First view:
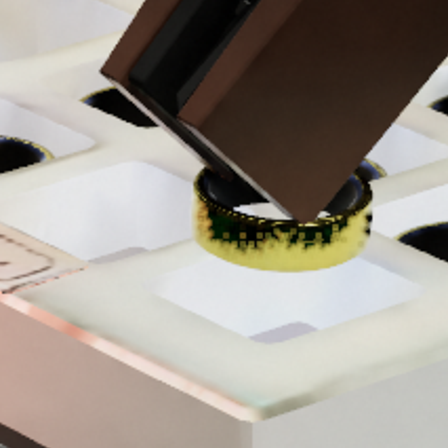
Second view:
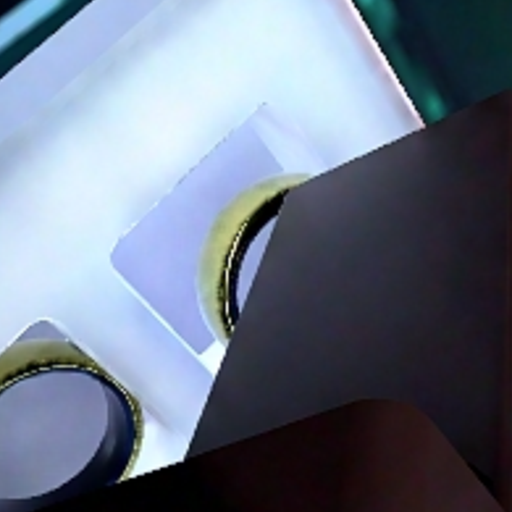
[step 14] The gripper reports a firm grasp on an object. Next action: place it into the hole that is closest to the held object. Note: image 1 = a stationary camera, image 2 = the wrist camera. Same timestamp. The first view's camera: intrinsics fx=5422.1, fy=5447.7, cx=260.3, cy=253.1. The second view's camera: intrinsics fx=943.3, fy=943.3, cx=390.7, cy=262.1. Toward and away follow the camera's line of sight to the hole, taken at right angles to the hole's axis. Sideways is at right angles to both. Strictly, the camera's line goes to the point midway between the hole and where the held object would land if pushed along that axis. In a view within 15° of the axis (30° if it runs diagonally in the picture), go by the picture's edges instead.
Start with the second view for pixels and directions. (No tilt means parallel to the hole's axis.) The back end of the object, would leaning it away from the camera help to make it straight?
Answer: Yes

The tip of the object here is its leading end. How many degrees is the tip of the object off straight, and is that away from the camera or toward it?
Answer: 4.9°, away from the camera
